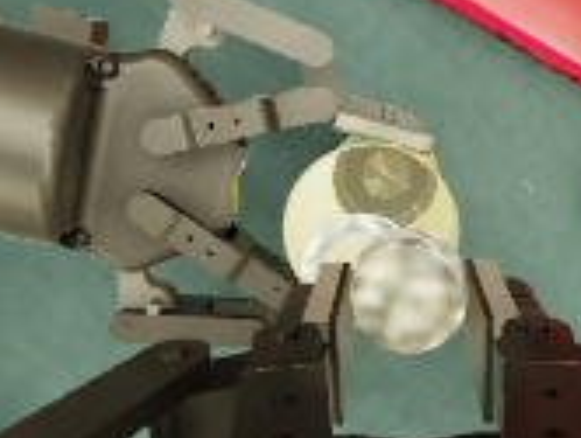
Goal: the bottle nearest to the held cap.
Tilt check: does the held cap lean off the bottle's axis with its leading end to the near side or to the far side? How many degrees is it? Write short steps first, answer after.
Leading end at [408, 283]
10 mm back along its center line: [408, 295]
If it were straight, that would be at [408, 296]
The difference has a component of 1.3 px to the near side
At about 4.15 px/mm, that's 1.3 / 4.15 = 0.3 mm
Its tail end leans asin(0.3 / 10) = 2° that way, so its leading end points to the far side
=> 2 degrees to the far side
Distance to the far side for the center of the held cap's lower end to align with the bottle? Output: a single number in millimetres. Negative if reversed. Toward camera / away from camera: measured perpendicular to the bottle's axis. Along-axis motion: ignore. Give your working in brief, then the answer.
Leading end at [408, 283], bottle at [357, 282]
Gap along the axis ≈ 8.7 mm
Pushed straight on, it lands at [408, 273]
Its miss has a component of 14.3 px to the near side
Scale that way ≈ 3.72 px/mm
Offset = 14.3 / 3.72 = 3.8 mm
=> 3.8
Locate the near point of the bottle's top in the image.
[361, 235]
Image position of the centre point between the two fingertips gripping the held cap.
[409, 309]
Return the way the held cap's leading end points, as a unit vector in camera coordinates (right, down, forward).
[0.02, -0.19, 0.98]
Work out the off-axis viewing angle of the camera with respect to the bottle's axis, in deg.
17
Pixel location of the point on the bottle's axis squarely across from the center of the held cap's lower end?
[354, 293]
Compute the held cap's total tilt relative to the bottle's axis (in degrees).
2
